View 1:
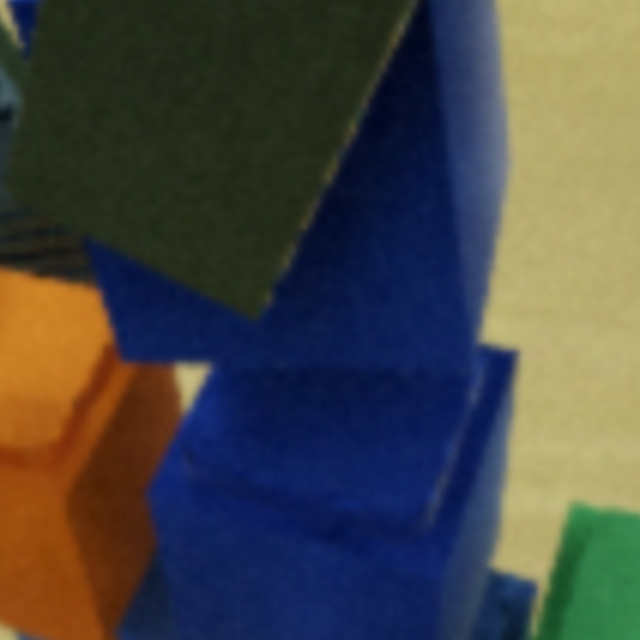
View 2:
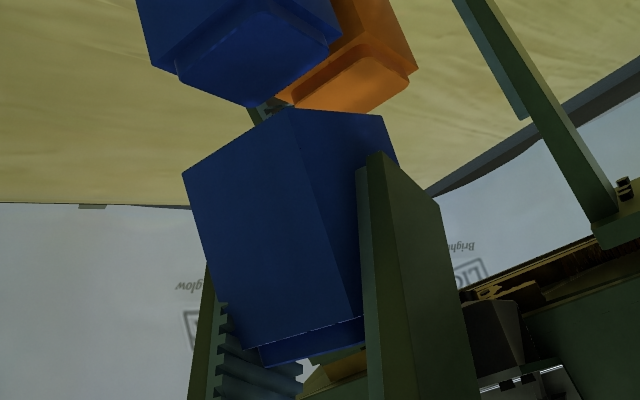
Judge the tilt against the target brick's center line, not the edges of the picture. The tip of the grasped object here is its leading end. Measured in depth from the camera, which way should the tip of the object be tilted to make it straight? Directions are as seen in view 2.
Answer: Away from the camera
